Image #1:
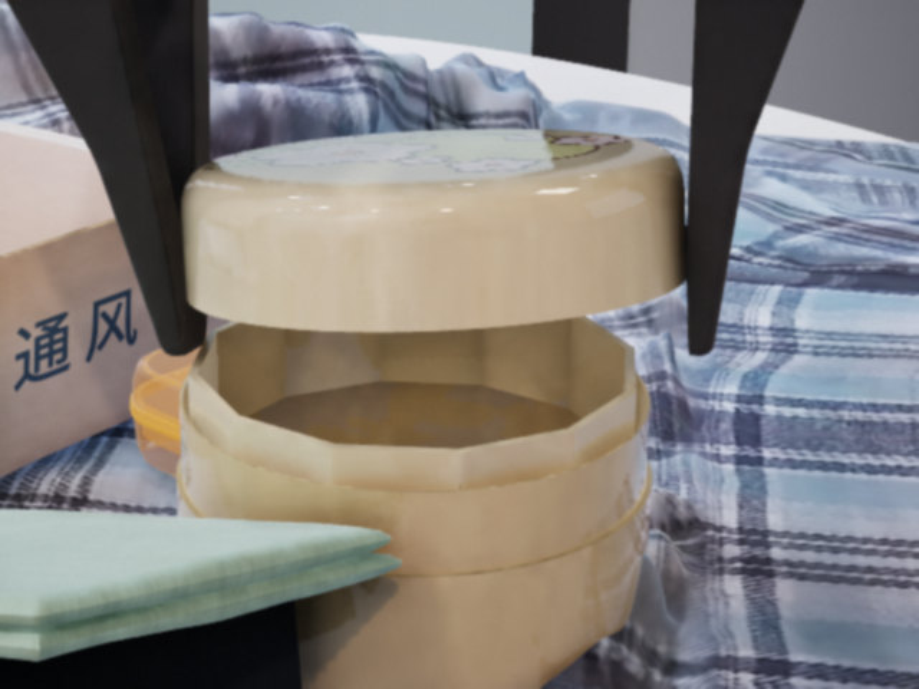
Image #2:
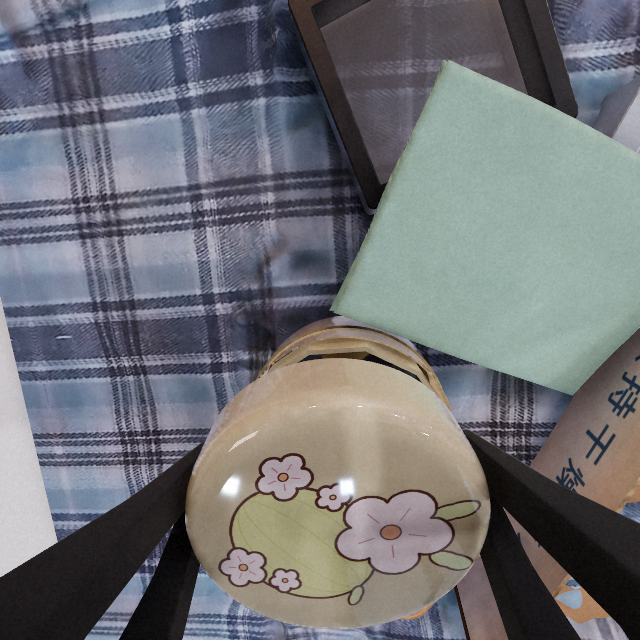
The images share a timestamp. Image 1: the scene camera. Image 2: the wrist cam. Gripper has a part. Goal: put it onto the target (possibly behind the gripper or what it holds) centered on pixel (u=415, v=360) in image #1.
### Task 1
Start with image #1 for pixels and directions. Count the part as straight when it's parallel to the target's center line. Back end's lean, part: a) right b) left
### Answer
b
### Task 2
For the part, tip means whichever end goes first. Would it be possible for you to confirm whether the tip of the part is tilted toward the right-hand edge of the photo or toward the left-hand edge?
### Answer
It is tilted toward the right-hand edge.
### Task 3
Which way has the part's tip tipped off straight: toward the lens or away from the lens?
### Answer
Toward the lens, by 10°.
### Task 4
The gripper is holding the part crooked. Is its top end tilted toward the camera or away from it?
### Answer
away
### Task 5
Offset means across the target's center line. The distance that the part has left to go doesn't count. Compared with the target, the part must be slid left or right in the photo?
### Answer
Left
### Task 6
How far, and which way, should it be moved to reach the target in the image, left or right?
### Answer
3 mm left
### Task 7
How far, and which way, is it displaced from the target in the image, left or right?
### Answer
3 mm right
